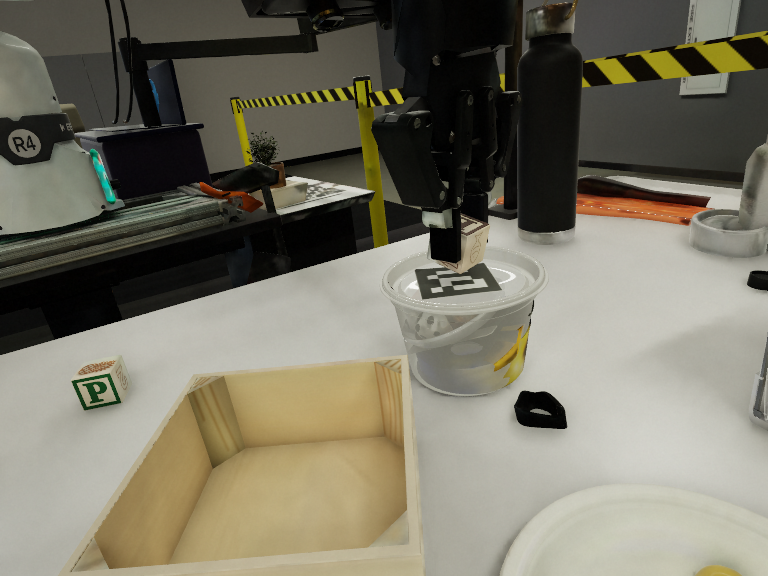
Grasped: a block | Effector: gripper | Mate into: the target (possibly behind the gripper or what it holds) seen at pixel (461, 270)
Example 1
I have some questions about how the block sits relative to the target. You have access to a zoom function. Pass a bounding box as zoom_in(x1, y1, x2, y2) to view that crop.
zoom_in(310, 70, 630, 390)
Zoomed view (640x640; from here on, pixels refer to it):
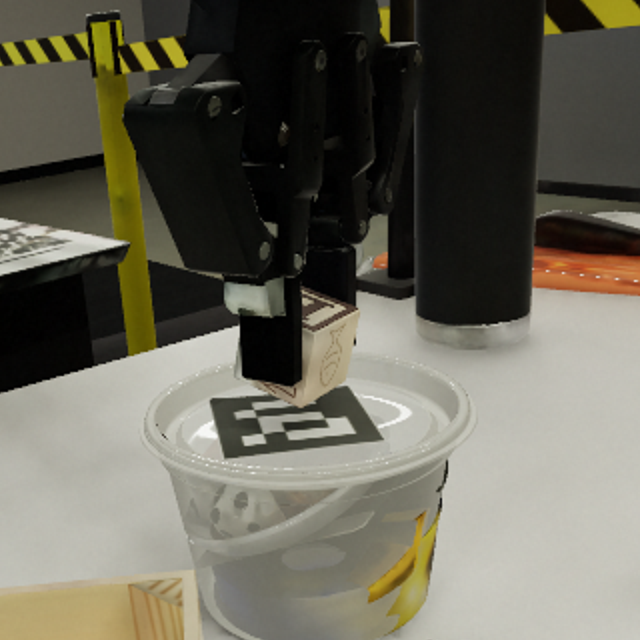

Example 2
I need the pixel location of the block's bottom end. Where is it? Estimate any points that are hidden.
[289, 380]

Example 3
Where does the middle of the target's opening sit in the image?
[302, 401]

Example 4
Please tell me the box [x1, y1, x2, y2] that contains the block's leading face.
[232, 353, 345, 410]

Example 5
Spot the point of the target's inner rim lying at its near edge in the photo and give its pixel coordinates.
[306, 465]

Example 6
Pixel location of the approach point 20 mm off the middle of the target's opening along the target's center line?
[300, 349]

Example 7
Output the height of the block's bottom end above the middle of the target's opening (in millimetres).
9.1 mm

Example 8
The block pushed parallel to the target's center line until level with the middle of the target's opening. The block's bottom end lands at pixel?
[290, 403]

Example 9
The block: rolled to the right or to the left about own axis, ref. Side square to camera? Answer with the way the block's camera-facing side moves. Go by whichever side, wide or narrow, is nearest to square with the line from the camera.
Left

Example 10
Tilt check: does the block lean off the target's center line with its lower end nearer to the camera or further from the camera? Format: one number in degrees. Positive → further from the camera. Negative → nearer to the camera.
8

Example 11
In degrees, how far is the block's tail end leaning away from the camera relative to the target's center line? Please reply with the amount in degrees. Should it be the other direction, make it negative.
-8
